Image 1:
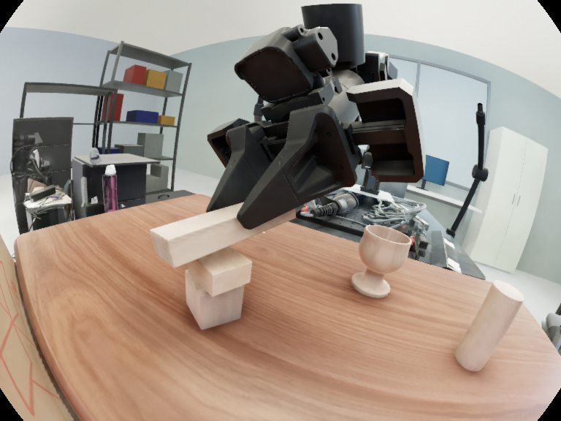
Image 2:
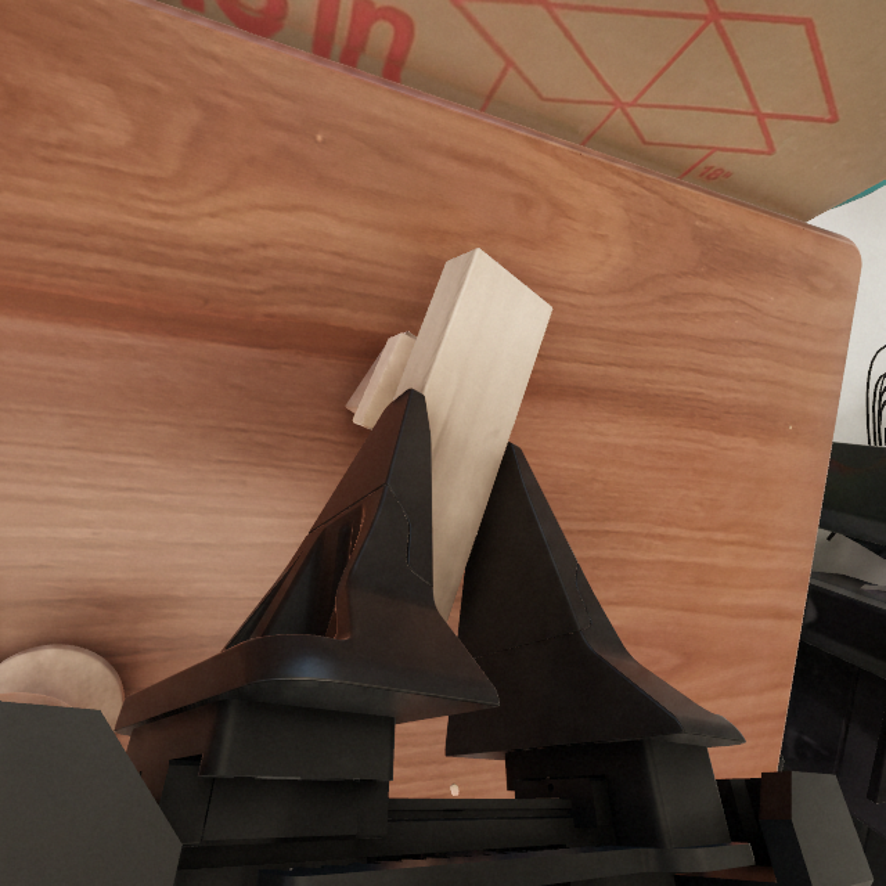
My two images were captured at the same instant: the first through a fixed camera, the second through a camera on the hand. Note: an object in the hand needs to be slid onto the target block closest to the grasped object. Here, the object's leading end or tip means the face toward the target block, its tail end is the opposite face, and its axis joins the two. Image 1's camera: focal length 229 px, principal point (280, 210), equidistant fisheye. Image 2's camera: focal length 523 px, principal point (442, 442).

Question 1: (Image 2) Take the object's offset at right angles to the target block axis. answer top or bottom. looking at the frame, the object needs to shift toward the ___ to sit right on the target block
top

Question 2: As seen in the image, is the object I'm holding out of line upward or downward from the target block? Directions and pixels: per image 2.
downward

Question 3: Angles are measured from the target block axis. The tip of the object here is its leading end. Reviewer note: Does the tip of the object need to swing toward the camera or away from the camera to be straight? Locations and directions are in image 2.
The tip needs to swing 15° away from the camera.

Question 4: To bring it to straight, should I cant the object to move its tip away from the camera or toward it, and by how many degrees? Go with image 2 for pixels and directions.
Tip away from the camera, 15°

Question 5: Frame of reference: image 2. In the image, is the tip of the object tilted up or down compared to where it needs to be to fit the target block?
down

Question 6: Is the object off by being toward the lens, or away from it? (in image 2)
Toward the lens, 0.8 mm.

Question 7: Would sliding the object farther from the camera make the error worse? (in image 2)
No

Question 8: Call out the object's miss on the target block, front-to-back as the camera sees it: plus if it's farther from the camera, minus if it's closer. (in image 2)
-0.8 mm
